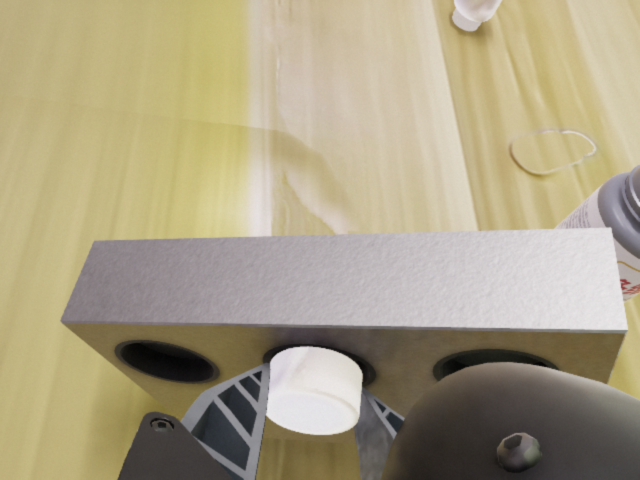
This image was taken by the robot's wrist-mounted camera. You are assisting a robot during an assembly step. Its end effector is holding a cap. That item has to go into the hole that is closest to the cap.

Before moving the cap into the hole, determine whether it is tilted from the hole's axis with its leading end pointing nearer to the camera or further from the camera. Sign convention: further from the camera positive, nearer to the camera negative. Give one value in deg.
8
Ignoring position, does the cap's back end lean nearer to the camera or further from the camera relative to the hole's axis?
Nearer
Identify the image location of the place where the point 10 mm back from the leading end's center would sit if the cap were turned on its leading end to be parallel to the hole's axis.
(311, 403)
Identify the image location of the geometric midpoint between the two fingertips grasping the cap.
(312, 381)
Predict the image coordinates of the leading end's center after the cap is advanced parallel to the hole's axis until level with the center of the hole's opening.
(317, 364)
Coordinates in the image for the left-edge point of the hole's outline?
(268, 361)
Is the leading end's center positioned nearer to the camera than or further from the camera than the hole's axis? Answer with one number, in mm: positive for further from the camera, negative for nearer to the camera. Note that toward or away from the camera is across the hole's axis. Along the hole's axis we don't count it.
-3
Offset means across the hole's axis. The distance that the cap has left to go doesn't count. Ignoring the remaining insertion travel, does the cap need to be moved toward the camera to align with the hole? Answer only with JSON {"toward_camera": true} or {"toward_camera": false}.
{"toward_camera": false}
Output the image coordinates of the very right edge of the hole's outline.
(369, 376)
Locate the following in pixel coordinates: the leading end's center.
(316, 370)
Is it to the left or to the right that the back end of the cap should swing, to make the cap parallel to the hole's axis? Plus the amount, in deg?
0°
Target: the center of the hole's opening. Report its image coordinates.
(318, 368)
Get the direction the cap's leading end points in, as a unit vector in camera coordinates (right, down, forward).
[0.12, -0.74, 0.66]
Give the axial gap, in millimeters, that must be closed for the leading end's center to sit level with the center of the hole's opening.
2 mm
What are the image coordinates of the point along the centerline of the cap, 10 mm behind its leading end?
(311, 401)
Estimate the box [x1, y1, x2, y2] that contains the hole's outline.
[269, 346, 369, 388]
